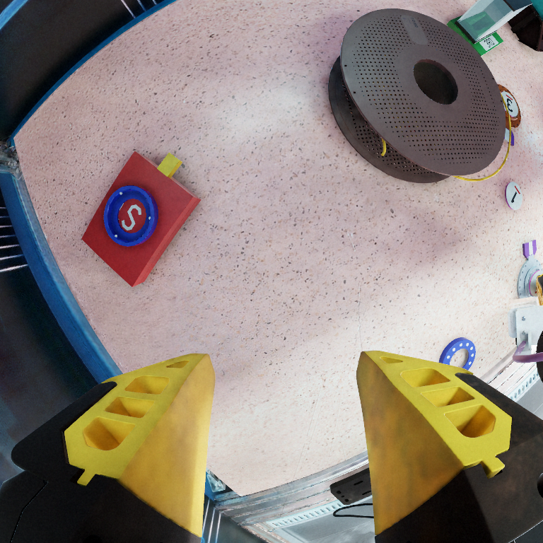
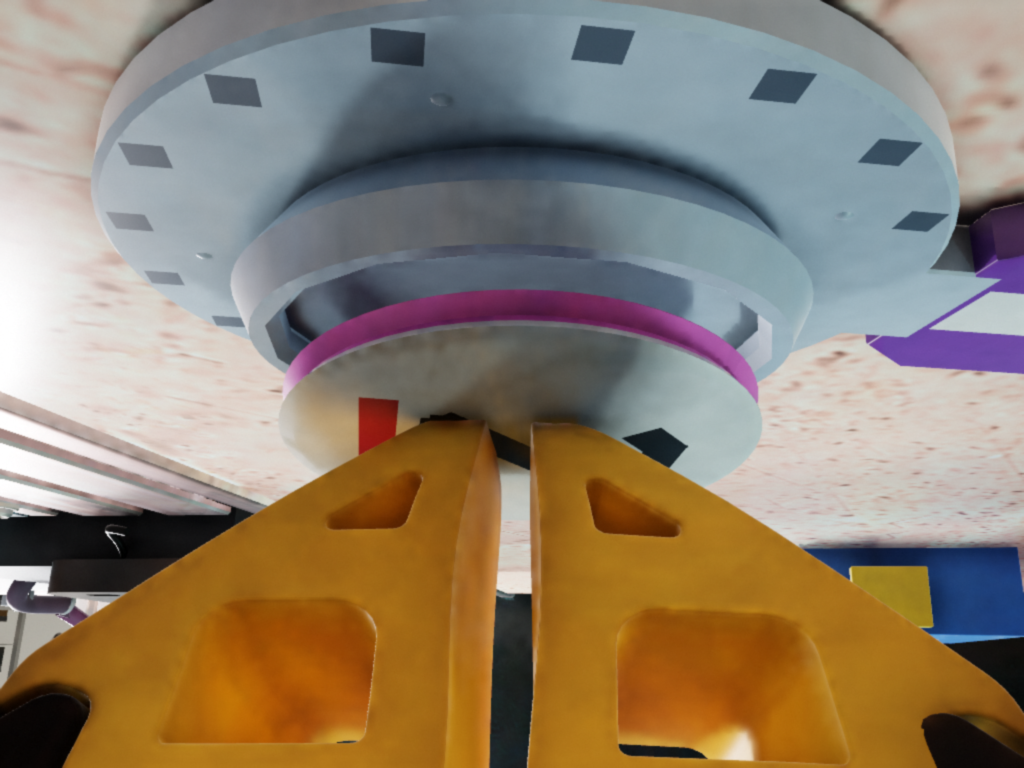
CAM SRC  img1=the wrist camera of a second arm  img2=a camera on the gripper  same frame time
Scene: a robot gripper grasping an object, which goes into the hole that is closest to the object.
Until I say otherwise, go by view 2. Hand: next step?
Tilt the object's back end 10.2° to the far side, pivoting on its leading end. Then guide it straight in.
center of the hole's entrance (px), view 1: [535, 282]
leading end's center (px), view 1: [537, 283]
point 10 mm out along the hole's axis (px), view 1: [539, 283]
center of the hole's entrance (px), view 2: [519, 358]
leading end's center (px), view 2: [519, 411]
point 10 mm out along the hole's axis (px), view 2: [517, 469]
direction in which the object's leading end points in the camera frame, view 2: [0.01, -0.89, 0.45]
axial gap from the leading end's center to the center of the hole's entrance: 5 mm
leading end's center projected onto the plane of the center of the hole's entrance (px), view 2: [521, 356]
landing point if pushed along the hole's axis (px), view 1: [534, 282]
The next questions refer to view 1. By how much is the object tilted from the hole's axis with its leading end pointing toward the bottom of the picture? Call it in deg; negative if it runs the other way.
-4.4
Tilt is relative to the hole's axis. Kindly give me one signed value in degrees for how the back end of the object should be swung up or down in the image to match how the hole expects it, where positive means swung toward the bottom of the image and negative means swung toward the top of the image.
-4.4°
